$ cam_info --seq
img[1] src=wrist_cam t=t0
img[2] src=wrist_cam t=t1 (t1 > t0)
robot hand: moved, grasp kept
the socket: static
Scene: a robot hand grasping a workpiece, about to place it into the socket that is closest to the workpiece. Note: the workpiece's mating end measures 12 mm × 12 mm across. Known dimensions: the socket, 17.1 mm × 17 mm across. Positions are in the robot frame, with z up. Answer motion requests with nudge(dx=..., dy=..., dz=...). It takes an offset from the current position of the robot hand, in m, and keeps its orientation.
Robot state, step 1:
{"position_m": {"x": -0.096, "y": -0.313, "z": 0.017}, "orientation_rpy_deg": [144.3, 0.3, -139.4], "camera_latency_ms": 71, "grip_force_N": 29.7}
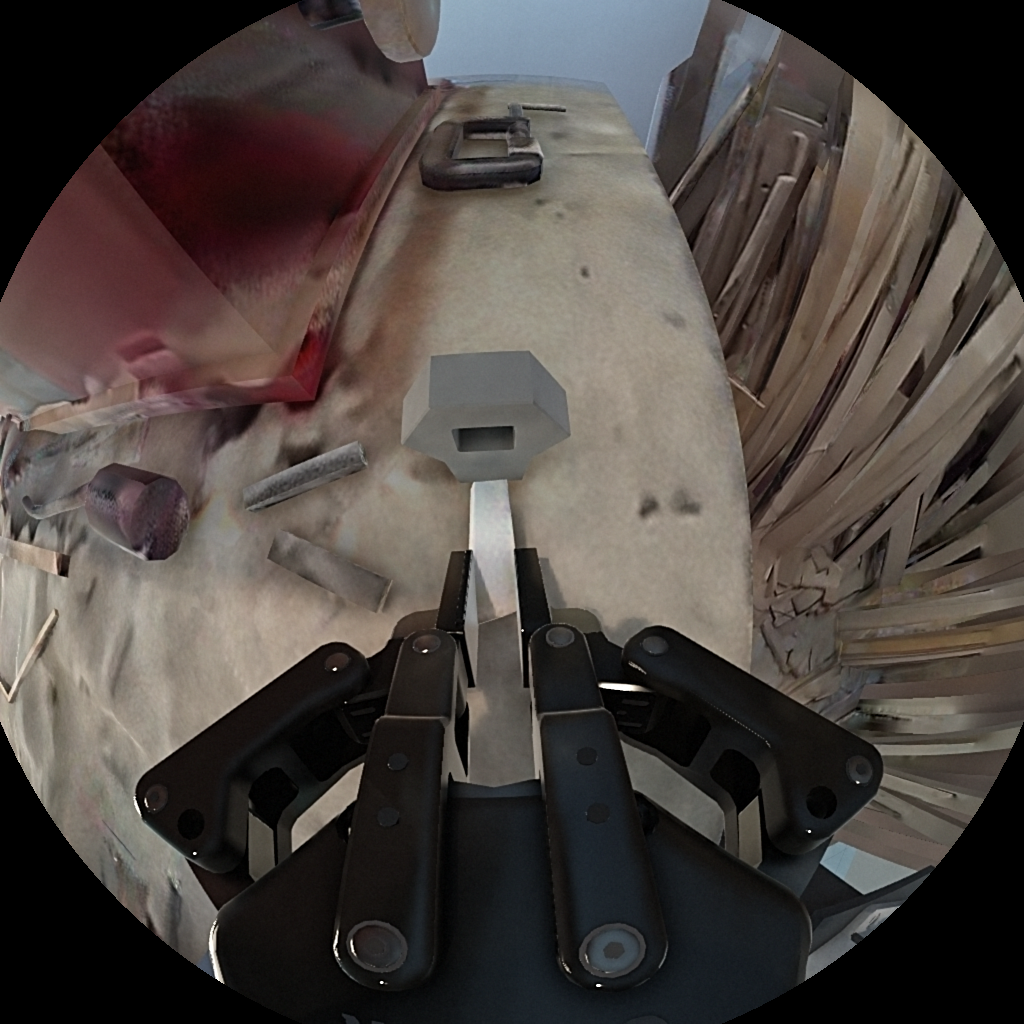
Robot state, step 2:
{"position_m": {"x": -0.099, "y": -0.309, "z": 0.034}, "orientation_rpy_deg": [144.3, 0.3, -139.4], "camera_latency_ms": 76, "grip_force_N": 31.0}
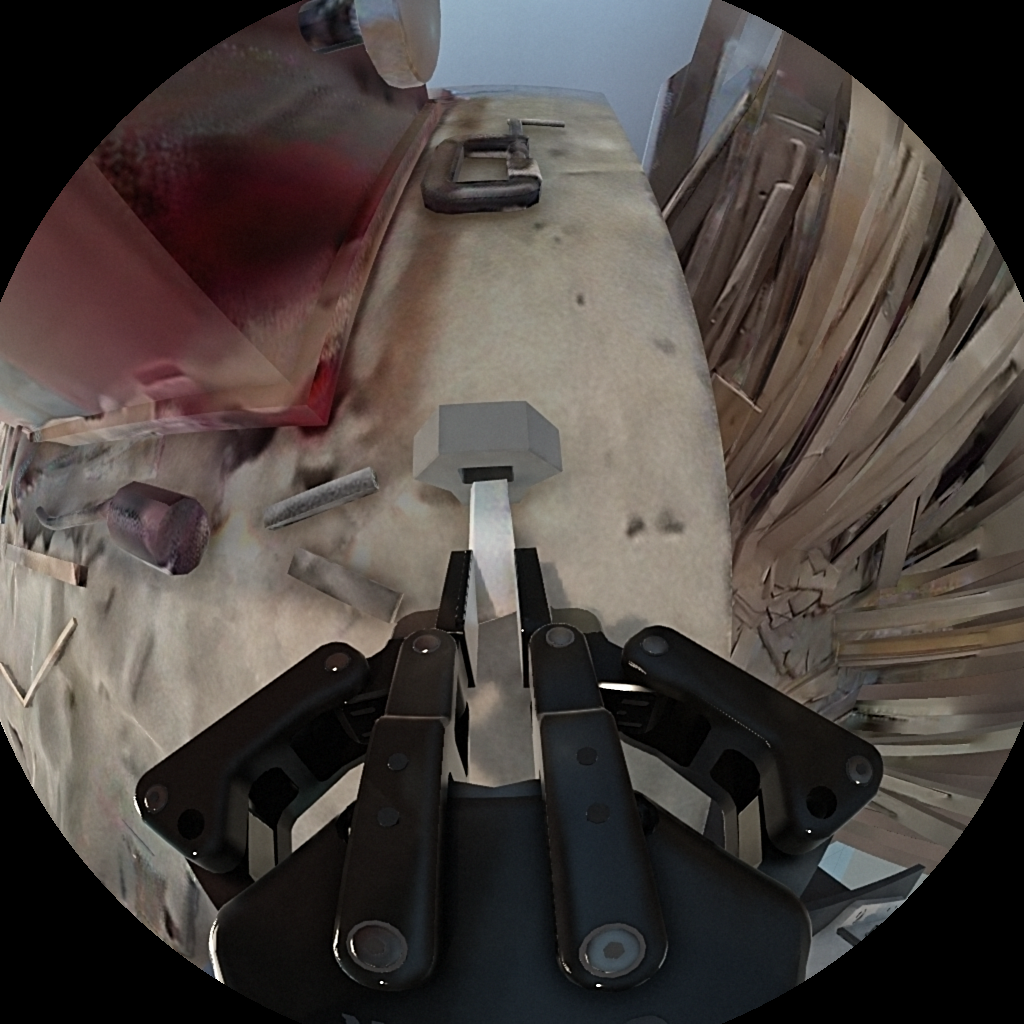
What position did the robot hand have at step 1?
{"x": -0.096, "y": -0.313, "z": 0.017}
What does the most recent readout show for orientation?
[144.3, 0.3, -139.4]
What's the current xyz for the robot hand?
{"x": -0.099, "y": -0.309, "z": 0.034}
